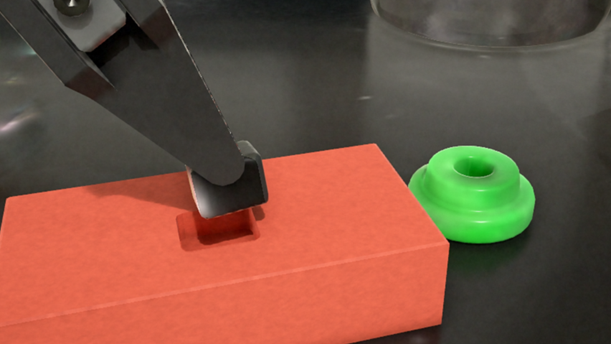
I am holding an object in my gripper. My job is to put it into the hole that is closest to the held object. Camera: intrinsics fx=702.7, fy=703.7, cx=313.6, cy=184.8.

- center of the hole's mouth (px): (217, 226)
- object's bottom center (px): (231, 203)
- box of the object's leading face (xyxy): [194, 185, 271, 223]
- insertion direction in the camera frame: [0.02, 0.85, 0.53]
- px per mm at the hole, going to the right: 4.9
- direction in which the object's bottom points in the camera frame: [0.16, 0.92, 0.37]
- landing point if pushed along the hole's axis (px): (233, 225)
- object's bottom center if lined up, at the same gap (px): (215, 204)

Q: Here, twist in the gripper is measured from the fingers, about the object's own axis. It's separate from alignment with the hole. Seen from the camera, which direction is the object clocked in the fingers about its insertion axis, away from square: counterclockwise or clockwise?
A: counterclockwise

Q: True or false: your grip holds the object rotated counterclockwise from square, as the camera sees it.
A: True

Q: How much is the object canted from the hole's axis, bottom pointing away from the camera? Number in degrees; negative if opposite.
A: -10.8

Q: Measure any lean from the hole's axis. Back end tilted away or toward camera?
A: away

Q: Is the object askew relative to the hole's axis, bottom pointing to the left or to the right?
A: right

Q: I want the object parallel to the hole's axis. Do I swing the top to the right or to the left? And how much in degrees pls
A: right, 6.4 degrees

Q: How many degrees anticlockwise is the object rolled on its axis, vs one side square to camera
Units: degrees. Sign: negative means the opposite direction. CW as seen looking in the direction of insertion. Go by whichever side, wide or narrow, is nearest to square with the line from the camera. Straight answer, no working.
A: 6.7

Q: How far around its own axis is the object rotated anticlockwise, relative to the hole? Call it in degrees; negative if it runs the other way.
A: 3.2
